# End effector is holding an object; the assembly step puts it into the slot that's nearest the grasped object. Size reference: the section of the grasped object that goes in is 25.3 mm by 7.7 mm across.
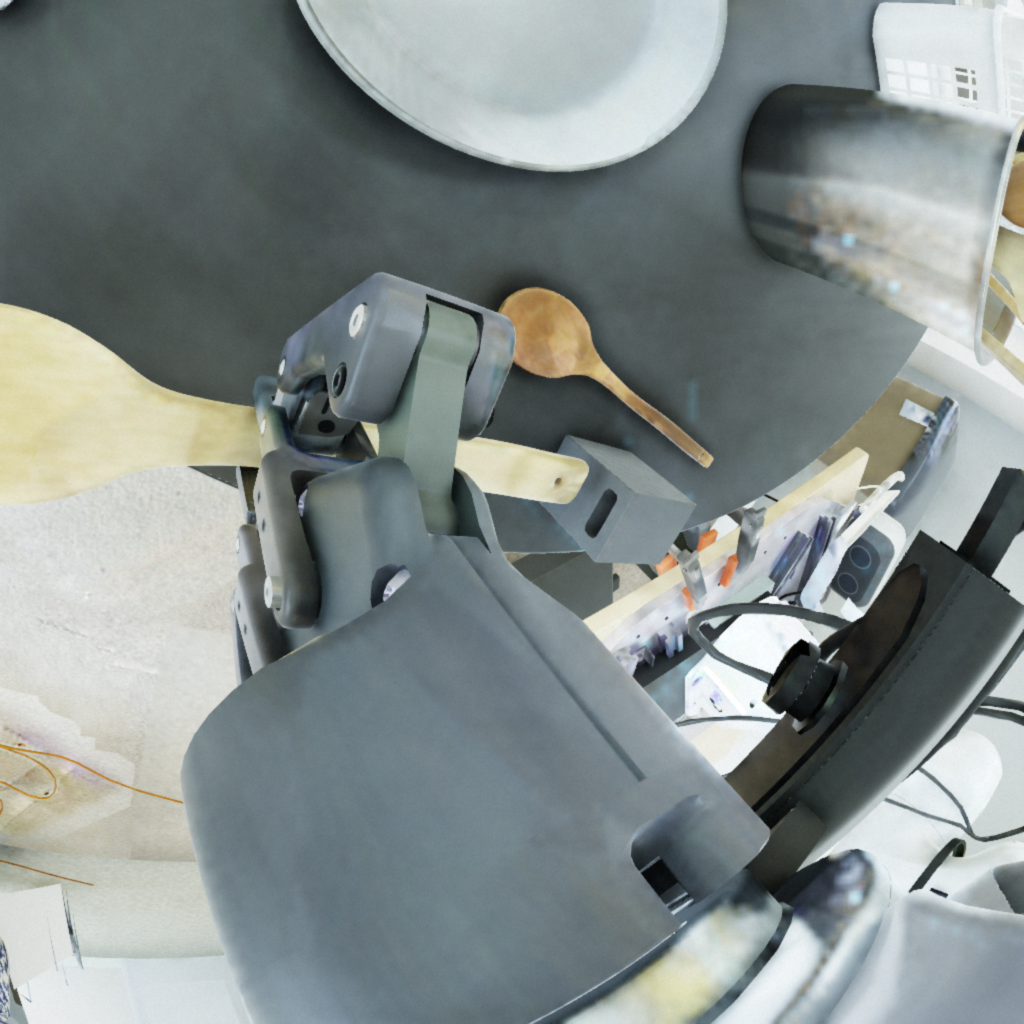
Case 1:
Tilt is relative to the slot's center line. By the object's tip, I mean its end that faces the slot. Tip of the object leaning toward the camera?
No
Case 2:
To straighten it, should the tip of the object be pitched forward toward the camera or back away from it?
The tip should be pitched forward toward the camera.
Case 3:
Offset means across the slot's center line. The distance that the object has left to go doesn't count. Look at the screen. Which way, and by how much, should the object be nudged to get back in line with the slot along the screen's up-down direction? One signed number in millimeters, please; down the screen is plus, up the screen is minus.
+14 mm
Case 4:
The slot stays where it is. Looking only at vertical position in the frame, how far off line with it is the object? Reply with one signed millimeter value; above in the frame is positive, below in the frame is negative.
+14 mm
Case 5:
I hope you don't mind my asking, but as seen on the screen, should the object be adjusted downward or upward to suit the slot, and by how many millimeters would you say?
Downward, 14 mm
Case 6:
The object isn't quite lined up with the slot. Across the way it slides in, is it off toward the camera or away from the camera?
away
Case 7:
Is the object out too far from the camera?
Yes
